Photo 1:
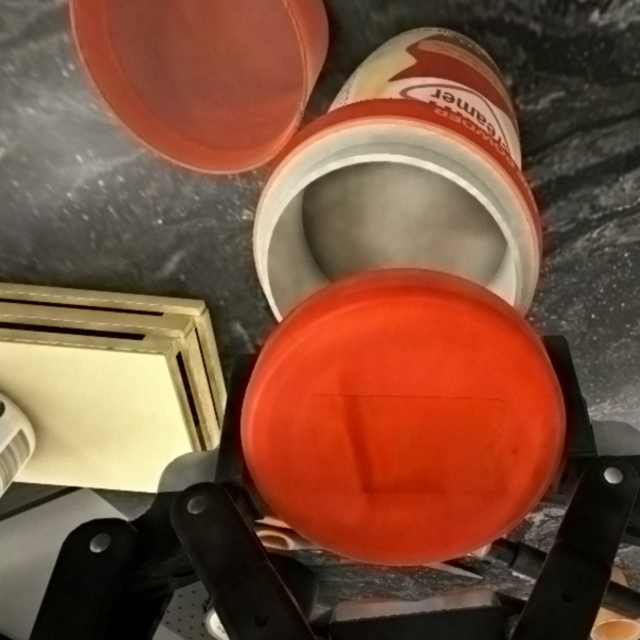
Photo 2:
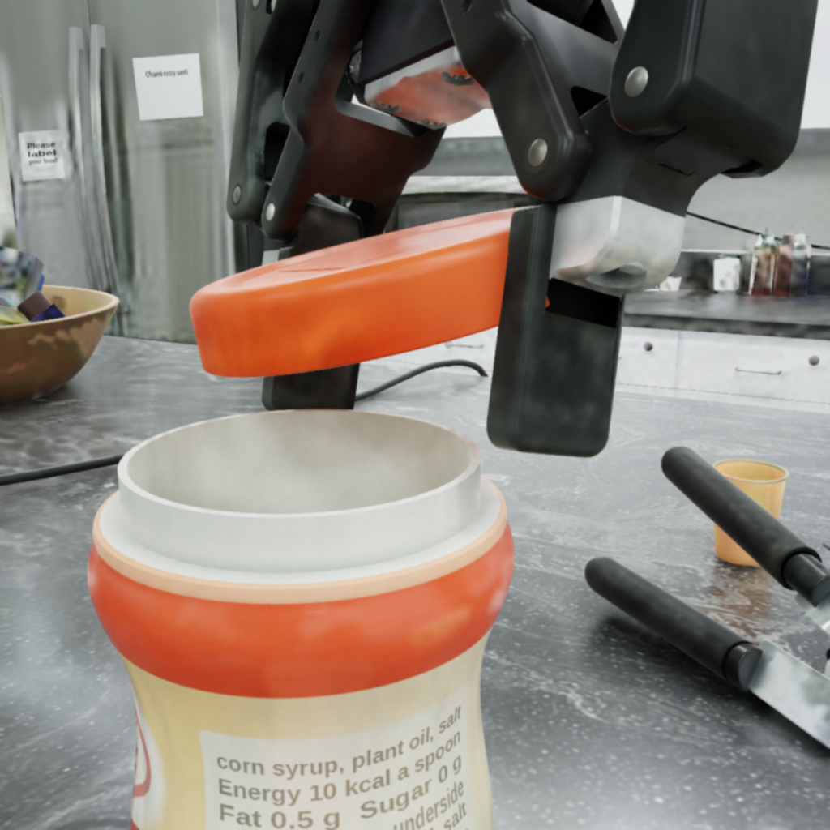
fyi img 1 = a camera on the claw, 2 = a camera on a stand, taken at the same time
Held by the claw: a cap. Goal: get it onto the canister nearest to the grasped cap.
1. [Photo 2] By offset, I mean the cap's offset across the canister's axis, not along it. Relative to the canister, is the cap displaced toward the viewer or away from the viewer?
Away from the viewer

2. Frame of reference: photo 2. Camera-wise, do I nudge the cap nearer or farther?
nearer

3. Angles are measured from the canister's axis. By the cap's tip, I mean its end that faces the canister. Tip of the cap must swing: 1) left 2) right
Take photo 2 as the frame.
1

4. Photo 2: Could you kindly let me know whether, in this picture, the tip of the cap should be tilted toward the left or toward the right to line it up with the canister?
The tip should be tilted toward the left.

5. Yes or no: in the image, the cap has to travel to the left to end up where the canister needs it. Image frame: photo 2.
Yes

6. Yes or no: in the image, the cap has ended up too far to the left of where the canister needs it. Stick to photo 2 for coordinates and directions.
No
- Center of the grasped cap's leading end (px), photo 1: (406, 417)
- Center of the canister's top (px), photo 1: (391, 289)
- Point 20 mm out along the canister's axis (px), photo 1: (381, 333)
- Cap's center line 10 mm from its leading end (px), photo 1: (407, 440)
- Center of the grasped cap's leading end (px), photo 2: (393, 318)
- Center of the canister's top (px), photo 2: (303, 452)
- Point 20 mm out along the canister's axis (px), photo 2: (300, 342)
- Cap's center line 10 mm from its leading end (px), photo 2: (381, 268)
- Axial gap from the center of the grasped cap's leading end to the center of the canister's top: 21.7 mm
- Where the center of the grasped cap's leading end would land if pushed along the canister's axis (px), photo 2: (394, 426)
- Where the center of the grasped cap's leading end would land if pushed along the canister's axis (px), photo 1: (414, 365)

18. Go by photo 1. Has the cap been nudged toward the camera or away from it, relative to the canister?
Away from it

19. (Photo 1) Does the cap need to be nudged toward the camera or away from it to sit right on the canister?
Toward it
